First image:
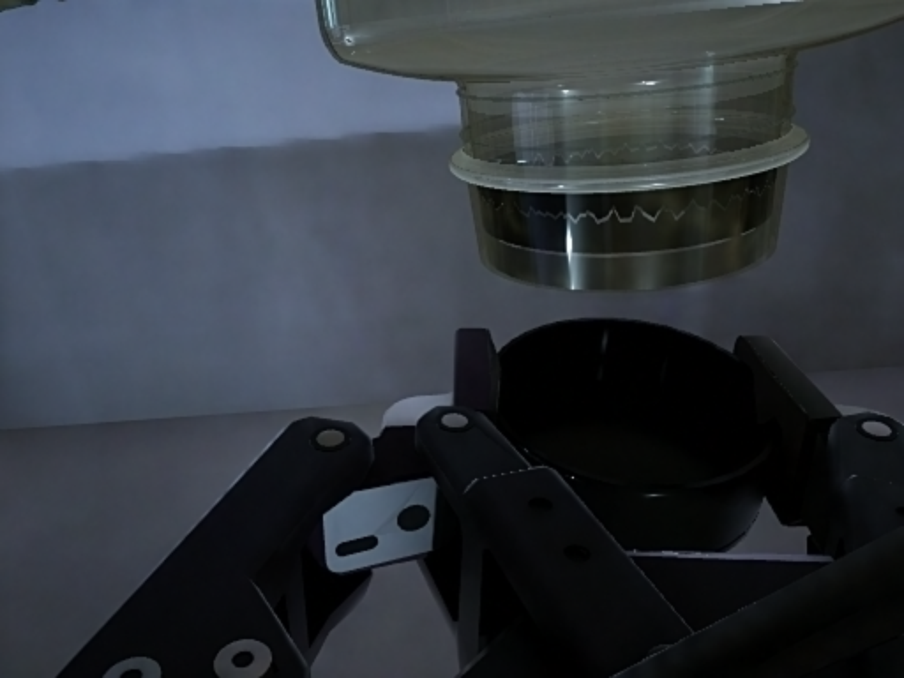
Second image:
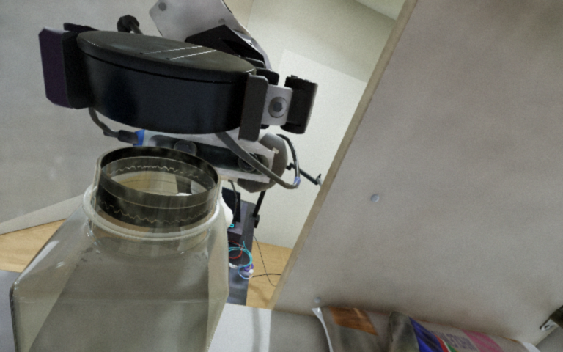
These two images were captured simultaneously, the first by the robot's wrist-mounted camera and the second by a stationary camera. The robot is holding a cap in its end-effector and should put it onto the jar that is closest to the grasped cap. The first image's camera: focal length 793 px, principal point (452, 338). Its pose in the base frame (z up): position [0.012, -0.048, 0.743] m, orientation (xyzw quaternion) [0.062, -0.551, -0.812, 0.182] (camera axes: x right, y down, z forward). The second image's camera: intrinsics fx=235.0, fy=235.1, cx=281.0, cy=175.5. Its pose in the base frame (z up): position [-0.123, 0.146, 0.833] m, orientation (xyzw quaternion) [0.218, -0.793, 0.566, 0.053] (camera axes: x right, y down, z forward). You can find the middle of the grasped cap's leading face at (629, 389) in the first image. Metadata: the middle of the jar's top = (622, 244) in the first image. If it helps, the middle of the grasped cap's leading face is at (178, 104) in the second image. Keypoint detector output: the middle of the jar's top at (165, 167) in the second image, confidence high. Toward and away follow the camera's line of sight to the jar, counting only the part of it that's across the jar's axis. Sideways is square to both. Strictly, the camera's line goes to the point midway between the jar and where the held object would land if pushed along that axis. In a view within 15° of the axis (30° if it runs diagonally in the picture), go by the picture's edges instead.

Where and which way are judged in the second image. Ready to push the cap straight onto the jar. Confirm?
No. Swing the cap's back end 9.3° right and 6.8° away from the camera, pivoting on its leading end. Move the cap 2.8 mm away from the camera. Then slide it straight on.
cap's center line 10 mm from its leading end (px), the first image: (622, 432)
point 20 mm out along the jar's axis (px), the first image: (624, 351)
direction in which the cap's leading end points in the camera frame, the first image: [0.02, -0.85, -0.53]
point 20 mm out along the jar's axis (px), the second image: (173, 124)
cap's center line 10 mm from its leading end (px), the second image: (178, 78)
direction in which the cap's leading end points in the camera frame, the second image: [-0.22, 0.83, 0.51]
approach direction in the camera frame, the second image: [-0.33, 0.88, 0.35]
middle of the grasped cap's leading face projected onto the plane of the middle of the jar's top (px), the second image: (166, 170)
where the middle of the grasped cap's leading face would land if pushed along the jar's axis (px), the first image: (627, 239)
